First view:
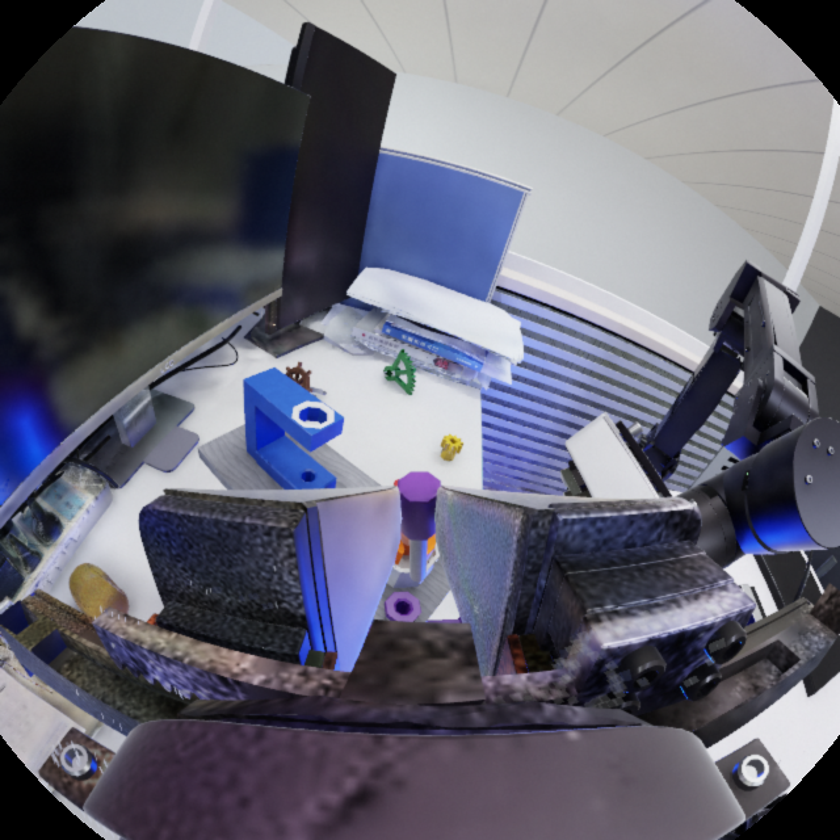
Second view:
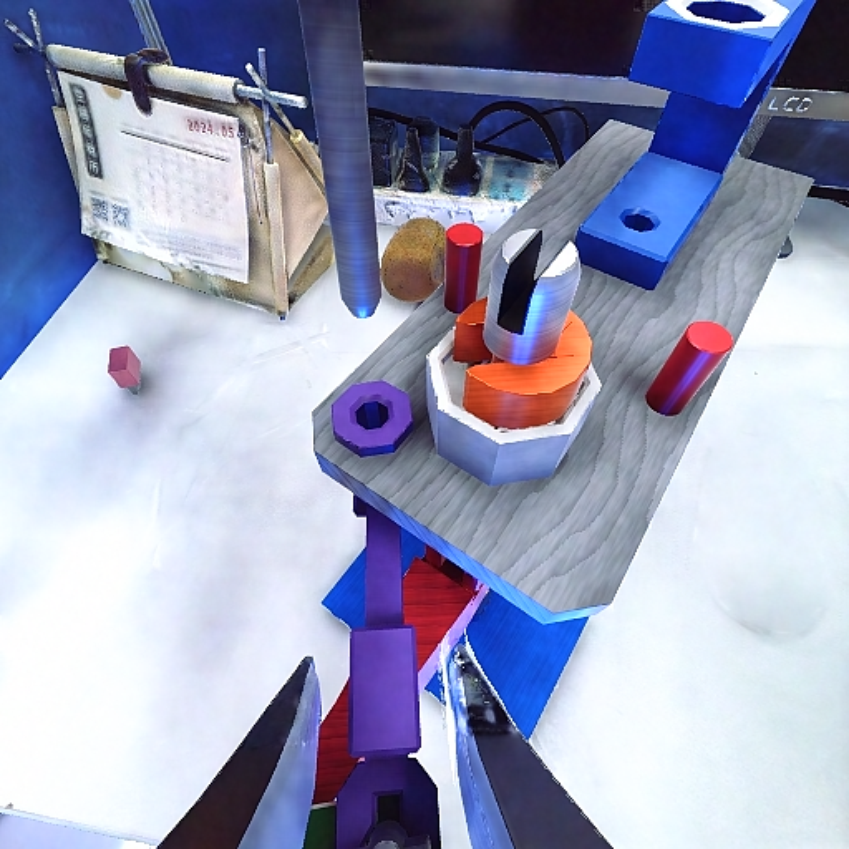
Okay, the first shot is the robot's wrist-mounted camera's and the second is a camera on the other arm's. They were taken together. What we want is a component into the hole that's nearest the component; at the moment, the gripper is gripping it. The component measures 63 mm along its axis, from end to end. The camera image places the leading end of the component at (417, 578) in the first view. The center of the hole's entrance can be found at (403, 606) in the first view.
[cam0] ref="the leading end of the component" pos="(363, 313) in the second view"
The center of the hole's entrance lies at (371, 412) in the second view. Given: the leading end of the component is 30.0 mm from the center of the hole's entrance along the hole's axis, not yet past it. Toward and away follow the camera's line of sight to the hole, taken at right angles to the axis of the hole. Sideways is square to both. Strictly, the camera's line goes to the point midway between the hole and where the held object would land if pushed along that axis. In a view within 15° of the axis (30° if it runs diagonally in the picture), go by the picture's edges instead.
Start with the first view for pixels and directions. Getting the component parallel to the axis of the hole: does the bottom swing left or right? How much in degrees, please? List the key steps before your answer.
Bottom at (417, 578)
50 mm back along its center line: (418, 510)
If it were straight, that would be at (454, 512)
The difference has a component of 31.3 px left
At about 2.9 px/mm, that's 31.3 / 2.9 = 10.8 mm
Its tail end leans asin(10.8 / 50) = 12° that way, so its bottom points right
Answer: 12° left
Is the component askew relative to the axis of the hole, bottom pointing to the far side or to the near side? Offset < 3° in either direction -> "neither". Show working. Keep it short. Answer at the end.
Bottom at (417, 578)
50 mm back along its center line: (418, 510)
If it were straight, that would be at (454, 512)
The difference has a component of 12.2 px to the near side
At about 2.15 px/mm, that's 12.2 / 2.15 = 5.7 mm
Its tail end leans asin(5.7 / 50) = 7° that way, so its bottom points to the far side
Answer: Far side
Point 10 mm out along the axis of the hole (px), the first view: (408, 599)
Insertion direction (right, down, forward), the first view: [-0.26, 0.77, 0.58]
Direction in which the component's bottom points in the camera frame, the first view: [-0.01, 0.80, 0.61]
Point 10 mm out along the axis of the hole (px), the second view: (366, 385)
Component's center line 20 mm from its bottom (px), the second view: (349, 191)
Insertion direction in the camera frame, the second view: [0.01, 0.55, 0.84]
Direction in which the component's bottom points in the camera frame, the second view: [0.01, 0.73, 0.68]
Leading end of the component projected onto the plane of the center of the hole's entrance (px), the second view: (378, 411)
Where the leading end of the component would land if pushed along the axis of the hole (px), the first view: (403, 604)
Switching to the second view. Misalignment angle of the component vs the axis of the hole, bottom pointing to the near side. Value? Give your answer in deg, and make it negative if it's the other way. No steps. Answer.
14
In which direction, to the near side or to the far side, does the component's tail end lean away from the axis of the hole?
Far side
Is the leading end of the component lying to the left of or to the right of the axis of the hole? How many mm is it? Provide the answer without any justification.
1.7 mm right
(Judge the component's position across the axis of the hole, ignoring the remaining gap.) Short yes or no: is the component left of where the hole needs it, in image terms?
No
